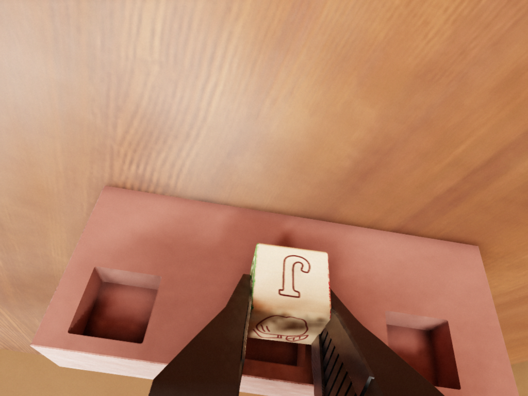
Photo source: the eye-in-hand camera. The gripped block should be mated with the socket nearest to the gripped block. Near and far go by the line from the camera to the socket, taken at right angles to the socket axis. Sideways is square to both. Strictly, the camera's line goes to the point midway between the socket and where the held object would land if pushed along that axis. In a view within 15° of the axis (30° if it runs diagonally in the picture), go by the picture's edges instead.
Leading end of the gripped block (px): (279, 309)
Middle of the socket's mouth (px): (271, 326)
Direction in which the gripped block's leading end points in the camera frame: [-0.14, 0.64, 0.75]
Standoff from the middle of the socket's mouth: 4 mm
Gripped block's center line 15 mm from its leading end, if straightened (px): (285, 296)
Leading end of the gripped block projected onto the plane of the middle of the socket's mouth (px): (278, 311)
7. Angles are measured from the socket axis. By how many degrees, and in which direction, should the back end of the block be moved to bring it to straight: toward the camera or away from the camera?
4.5°, toward the camera
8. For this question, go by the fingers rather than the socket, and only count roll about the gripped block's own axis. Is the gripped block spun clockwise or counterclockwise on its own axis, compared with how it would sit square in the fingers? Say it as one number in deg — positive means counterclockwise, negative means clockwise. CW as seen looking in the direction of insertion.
1.0
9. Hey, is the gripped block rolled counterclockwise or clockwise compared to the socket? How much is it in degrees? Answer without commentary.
Counterclockwise, 1.9°
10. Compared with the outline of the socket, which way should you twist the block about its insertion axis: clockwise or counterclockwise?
Twist it clockwise.
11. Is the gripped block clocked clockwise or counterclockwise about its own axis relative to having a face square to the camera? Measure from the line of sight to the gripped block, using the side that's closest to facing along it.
Counterclockwise
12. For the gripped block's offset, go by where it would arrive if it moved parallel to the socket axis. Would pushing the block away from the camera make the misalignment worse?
Yes
